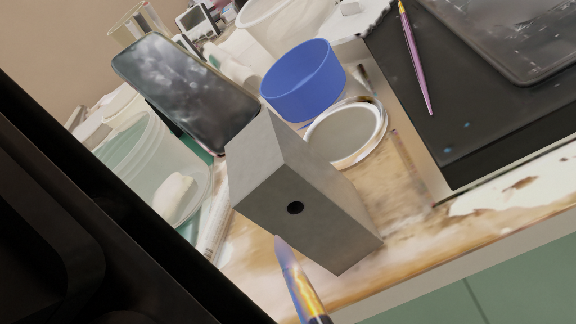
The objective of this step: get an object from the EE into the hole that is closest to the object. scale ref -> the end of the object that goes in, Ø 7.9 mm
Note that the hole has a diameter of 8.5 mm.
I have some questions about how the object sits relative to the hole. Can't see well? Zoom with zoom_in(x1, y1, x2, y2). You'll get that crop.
zoom_in(170, 120, 350, 300)
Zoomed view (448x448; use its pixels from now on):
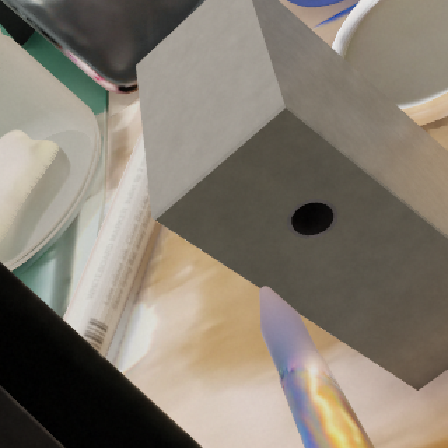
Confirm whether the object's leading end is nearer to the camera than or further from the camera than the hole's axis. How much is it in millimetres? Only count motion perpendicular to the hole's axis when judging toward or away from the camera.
Nearer, 13.2 mm
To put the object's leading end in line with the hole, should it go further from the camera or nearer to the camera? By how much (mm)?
Further, 13.2 mm
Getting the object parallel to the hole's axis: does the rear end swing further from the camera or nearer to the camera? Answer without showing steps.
Further
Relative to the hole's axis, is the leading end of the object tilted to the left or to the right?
Left
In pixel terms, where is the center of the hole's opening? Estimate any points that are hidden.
[312, 219]
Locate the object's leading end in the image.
[265, 291]
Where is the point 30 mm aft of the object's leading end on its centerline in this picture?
[319, 407]
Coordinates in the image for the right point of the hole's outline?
[333, 213]
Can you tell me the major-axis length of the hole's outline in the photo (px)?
43 px
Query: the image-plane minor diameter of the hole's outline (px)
32 px
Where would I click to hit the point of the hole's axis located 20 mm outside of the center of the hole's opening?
[334, 291]
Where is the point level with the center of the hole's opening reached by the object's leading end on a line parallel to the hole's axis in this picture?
[241, 185]
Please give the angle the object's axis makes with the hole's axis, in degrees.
13°
